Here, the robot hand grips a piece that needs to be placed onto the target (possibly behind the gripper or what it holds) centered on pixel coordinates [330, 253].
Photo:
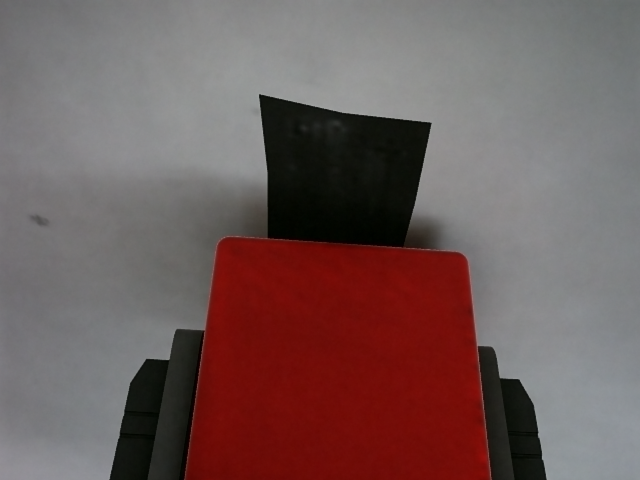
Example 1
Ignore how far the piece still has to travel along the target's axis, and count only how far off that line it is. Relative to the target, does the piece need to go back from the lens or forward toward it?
Forward toward the lens, 2.2 mm.
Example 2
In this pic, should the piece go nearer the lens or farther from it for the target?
Nearer
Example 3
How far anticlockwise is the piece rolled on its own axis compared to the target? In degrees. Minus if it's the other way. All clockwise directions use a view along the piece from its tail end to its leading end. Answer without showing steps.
-2
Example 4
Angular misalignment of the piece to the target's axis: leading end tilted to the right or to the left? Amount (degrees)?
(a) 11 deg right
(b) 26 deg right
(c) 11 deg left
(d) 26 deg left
c
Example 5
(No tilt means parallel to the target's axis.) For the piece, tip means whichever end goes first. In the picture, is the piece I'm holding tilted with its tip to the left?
Yes
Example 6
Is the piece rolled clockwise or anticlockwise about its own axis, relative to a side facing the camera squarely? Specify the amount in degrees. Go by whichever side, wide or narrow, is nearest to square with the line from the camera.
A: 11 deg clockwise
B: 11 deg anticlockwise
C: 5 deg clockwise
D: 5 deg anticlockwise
C
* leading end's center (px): [332, 300]
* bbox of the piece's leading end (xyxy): [218, 230, 469, 353]
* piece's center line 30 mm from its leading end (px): [329, 440]
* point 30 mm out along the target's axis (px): [298, 378]
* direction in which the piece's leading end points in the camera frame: [0.03, -0.83, 0.56]
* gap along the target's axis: 10.1 mm
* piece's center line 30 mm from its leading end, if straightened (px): [300, 435]
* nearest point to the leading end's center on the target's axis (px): [320, 292]
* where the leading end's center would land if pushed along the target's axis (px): [342, 262]
